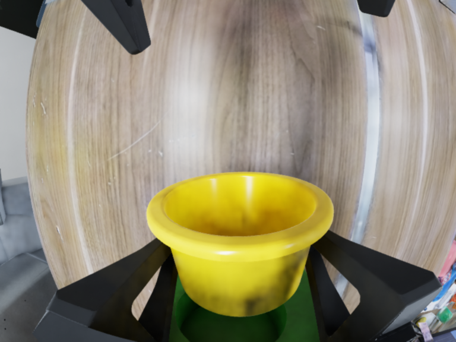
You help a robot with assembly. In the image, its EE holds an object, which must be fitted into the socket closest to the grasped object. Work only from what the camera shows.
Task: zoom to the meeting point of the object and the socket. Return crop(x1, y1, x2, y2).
crop(120, 82, 380, 342)
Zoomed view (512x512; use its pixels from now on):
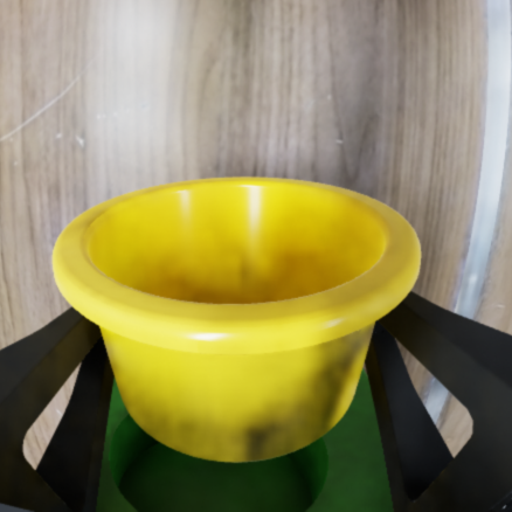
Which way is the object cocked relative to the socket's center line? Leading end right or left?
right
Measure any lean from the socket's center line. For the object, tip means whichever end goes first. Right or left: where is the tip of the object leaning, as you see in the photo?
right
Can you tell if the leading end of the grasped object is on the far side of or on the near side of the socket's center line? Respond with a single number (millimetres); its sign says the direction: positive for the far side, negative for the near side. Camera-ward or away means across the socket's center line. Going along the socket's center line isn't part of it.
-0.4
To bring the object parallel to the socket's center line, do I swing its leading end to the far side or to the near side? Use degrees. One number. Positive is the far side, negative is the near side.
-5
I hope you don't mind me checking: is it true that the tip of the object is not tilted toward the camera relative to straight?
Yes
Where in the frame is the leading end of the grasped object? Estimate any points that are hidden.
(237, 373)
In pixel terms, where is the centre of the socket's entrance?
(219, 450)
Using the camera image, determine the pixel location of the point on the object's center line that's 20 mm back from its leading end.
(237, 318)
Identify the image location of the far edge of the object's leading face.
(241, 311)
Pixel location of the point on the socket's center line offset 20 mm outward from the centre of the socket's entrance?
(223, 409)
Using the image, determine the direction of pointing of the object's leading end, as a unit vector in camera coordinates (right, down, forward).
[0.04, 0.97, 0.25]
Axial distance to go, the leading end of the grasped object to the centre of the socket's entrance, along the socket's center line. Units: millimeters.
35.4 mm
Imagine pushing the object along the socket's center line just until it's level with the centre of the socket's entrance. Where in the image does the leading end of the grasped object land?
(229, 451)
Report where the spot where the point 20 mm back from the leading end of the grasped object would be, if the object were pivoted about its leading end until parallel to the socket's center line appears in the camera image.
(243, 315)
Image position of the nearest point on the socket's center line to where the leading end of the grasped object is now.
(226, 371)
